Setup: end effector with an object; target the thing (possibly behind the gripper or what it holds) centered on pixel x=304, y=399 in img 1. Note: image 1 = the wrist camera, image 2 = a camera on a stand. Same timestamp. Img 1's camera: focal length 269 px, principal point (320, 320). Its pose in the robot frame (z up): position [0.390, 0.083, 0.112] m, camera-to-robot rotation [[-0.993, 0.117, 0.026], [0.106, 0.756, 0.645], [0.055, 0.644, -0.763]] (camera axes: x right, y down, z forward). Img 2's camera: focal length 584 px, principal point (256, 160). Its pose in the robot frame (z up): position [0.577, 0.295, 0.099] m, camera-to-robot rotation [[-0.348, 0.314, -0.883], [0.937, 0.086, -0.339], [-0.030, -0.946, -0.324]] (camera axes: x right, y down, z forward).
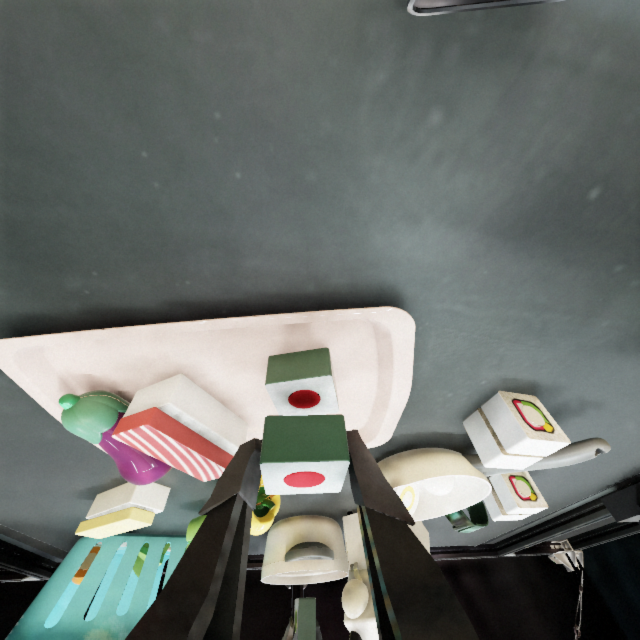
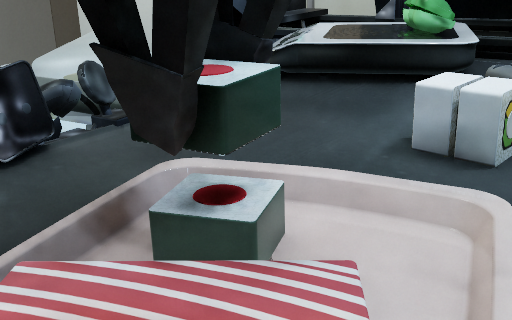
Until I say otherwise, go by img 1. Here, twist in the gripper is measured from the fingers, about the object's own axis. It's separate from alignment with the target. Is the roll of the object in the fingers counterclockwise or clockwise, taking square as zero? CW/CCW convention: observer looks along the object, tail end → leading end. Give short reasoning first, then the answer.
Across its leading end, its midline runs from (267, 434) to (340, 432)
Square in the fingers, that would run from (267, 436) to (340, 430)
So it's rolled about 7° clockwise
So: Clockwise

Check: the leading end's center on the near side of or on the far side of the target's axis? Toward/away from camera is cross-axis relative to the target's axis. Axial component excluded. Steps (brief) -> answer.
Img 1: leading end at (304, 433), target at (304, 399)
Img 2: leading end at (208, 133), target at (219, 193)
Let g be the gap along the axis, d the offset away from img 1's camera, and s the offset to the right in img 1
s ≈ -0.4 mm
In img 1 it looks 16.2 mm out along the axis: 0.83 g + 0.55 d = 16.2
In img 2 it looks -2.6 mm across the axis (right is positive): 0.84 d + 0.54 s = -2.6
Solving: g = 21.4 mm, d = -2.8 mm
So: Near side

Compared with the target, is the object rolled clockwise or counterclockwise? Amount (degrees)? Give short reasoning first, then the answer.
Across its leading end, its midline runs from (267, 434) to (340, 432)
Matched to the target, that would run from (268, 438) to (340, 429)
So it's rolled about 12° clockwise
So: 12 deg clockwise

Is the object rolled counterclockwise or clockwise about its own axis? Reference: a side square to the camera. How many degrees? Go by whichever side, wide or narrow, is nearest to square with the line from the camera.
1 deg clockwise
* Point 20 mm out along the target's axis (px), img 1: (304, 433)
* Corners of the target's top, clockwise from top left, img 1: (263, 385), (332, 375), (340, 412), (280, 420)
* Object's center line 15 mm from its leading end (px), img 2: (205, 89)
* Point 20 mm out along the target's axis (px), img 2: (216, 137)
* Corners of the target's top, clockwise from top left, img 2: (145, 209), (191, 171), (286, 179), (255, 221)
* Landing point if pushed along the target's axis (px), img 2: (211, 192)
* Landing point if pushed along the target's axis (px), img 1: (303, 397)

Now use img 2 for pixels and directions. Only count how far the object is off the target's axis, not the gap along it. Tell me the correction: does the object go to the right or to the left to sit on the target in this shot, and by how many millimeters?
To the right, 2.6 millimeters
